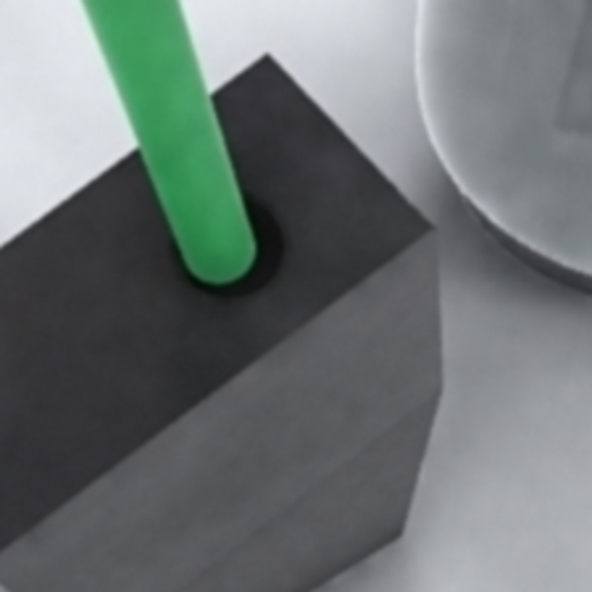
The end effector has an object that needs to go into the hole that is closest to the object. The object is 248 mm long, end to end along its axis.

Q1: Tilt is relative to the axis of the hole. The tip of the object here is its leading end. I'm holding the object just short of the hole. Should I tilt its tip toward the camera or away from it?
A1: Away from the camera.

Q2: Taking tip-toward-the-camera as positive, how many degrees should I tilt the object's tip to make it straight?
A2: -3 degrees

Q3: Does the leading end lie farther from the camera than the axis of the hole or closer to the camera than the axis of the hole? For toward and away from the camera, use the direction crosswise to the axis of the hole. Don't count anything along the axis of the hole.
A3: Closer

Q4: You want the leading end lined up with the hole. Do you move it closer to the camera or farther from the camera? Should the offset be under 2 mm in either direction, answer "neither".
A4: neither

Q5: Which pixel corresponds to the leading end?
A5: (219, 250)

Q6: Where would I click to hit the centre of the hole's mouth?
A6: (229, 246)

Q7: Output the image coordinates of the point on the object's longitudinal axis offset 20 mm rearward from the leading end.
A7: (186, 157)

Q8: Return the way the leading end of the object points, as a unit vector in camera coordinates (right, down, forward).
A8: [0.24, 0.50, 0.83]

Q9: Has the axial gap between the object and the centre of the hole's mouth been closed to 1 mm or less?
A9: No

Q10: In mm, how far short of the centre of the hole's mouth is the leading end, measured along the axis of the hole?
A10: 3.0 mm

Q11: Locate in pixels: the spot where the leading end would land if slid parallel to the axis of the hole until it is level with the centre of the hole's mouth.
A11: (223, 260)

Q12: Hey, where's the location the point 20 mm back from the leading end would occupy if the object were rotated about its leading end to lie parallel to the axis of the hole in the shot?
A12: (188, 168)

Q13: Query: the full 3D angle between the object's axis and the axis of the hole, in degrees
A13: 4
